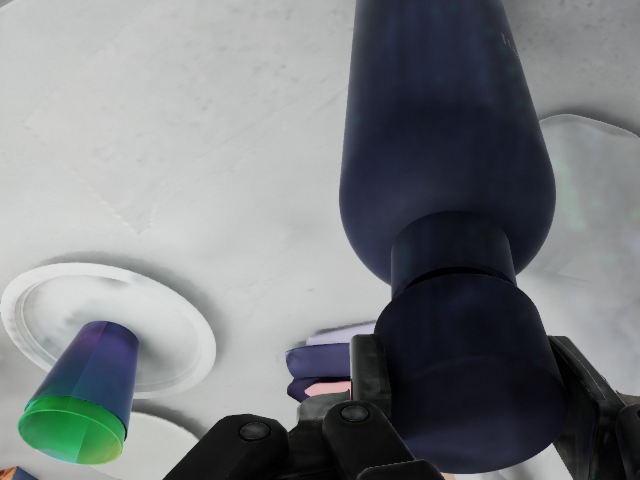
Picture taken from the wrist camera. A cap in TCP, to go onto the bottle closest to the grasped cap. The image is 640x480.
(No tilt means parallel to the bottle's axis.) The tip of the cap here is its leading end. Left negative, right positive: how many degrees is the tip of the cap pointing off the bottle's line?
-4°
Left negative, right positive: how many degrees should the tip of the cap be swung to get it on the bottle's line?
4°
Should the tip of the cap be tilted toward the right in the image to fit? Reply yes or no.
yes
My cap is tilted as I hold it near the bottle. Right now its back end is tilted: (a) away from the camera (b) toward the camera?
b
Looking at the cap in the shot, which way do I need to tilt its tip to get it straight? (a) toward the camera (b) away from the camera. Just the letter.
a
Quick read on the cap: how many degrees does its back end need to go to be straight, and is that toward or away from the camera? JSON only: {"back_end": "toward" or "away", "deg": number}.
{"back_end": "away", "deg": 4}
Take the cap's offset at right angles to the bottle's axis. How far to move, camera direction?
11.2 mm away from the camera.
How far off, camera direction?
11.2 mm too close to the camera.
